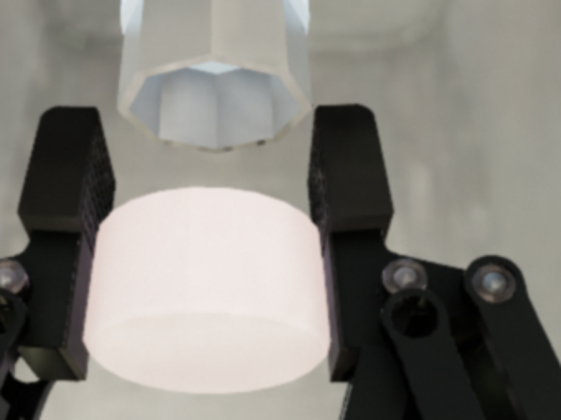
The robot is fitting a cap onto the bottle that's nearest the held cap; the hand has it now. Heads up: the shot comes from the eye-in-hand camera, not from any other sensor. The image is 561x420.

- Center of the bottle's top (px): [214, 109]
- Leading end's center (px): [208, 250]
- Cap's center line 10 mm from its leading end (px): [207, 316]
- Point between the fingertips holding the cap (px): [208, 168]
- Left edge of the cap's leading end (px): [97, 246]
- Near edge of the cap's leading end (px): [209, 186]
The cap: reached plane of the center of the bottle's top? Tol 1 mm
No
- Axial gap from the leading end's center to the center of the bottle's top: 13.9 mm
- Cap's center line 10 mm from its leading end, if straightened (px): [208, 321]
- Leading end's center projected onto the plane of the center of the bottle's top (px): [209, 159]
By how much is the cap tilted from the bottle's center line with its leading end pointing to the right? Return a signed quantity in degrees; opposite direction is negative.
1
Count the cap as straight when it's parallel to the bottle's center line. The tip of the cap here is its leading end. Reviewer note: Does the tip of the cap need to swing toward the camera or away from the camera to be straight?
The tip needs to swing 12° toward the camera.
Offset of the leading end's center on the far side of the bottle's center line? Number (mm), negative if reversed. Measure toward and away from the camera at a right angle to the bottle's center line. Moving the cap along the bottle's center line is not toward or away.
14.4
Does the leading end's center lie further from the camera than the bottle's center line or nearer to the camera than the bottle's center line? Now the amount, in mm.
14.4 mm further
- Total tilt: 12°
